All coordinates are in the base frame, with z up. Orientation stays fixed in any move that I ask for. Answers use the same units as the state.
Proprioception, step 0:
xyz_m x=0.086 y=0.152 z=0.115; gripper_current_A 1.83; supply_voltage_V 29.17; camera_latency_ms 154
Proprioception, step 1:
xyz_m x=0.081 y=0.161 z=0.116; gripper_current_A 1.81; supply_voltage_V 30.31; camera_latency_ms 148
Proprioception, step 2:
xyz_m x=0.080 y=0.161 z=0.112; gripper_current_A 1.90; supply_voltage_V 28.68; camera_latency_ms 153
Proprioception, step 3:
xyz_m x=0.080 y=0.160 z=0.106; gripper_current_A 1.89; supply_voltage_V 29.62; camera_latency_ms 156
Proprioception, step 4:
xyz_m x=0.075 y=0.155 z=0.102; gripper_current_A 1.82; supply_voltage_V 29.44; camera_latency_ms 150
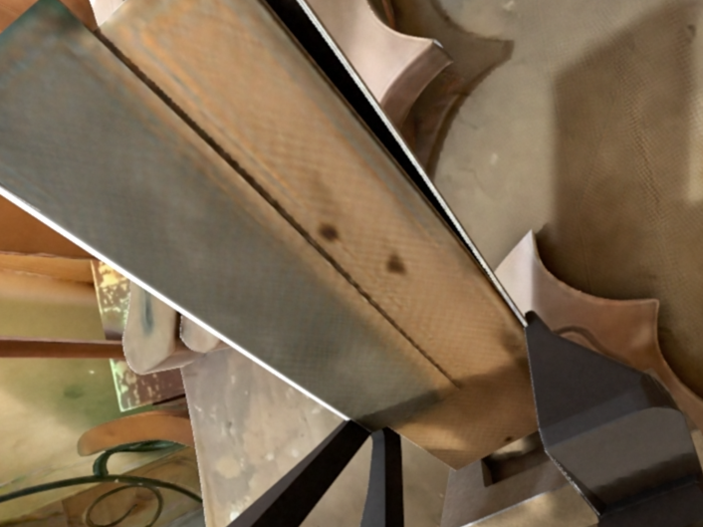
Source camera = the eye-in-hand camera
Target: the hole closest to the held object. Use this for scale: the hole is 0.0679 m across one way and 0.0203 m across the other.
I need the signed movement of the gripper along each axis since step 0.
x=-0.011 y=0.003 z=-0.013
